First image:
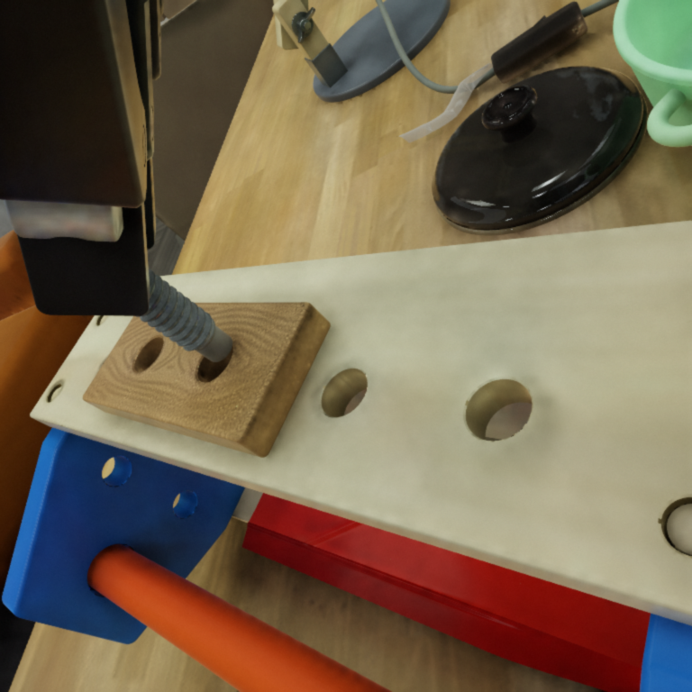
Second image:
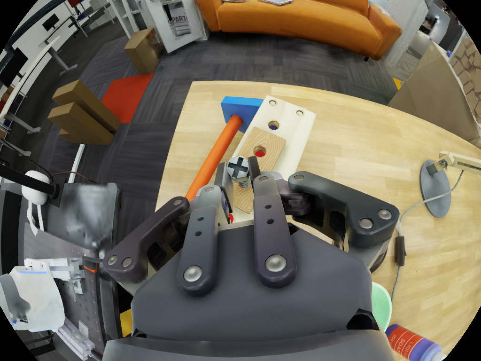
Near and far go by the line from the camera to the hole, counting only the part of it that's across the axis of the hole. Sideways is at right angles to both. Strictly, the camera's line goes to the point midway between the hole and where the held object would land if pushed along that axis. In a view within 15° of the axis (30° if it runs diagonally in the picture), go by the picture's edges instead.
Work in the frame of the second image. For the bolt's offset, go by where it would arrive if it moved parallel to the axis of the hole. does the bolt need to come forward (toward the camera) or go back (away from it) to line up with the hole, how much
back, 4 mm
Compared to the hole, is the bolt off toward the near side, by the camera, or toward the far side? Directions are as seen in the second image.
Toward the near side, 4 mm.
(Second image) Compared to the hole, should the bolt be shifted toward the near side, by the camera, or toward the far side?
Toward the far side, 4 mm.
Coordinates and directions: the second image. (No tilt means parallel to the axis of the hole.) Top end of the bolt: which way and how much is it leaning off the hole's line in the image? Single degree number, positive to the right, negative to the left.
-4°
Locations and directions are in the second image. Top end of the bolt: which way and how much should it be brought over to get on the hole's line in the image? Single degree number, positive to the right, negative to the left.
4°
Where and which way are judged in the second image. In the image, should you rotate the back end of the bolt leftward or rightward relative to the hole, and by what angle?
Rightward, 4°
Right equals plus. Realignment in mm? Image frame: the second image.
-1 mm
